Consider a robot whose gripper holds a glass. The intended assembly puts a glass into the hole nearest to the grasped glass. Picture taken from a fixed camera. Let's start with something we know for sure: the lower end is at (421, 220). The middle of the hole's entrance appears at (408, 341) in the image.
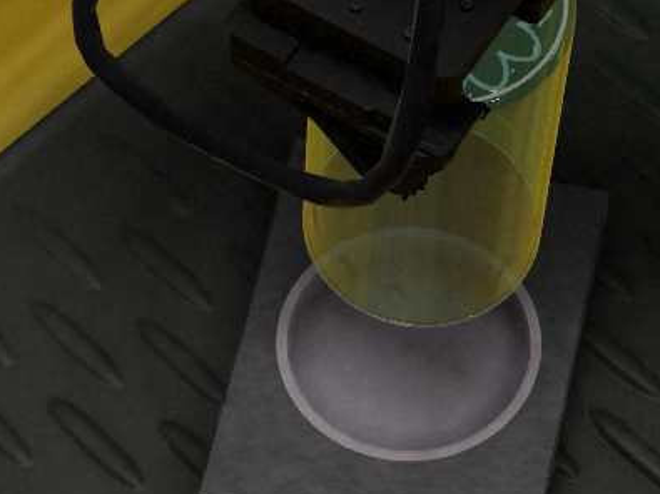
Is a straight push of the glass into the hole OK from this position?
Not yet. Swing the glass's top 3° to the left and 3° away from the viewer, pivoting on its lower end. Move the glass 4.0 mm to the left and 38.1 mm toward the viewer. Then slide it straight in.
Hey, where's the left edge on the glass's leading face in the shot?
(302, 218)
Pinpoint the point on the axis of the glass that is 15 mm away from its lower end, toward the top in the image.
(423, 199)
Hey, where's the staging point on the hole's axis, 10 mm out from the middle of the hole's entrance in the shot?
(408, 326)
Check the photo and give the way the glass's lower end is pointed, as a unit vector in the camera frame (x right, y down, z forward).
[0.03, 0.44, 0.90]
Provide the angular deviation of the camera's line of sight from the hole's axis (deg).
28°
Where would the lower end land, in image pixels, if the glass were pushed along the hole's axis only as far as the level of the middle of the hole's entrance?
(421, 237)
